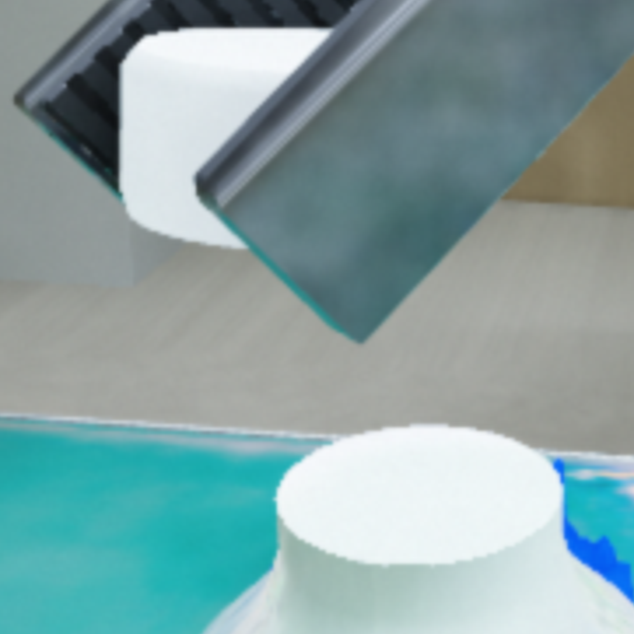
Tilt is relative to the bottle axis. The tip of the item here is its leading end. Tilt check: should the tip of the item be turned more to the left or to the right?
right
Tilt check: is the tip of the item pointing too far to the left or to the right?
left
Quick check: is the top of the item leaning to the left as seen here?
No.
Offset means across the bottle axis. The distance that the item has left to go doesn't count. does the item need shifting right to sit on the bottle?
yes
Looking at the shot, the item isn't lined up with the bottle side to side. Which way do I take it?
Right
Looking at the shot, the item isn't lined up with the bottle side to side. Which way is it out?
Left
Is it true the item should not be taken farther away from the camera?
Yes
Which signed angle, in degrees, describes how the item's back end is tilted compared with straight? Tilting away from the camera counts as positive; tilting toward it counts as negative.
+2°
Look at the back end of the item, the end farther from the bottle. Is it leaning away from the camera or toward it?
Away
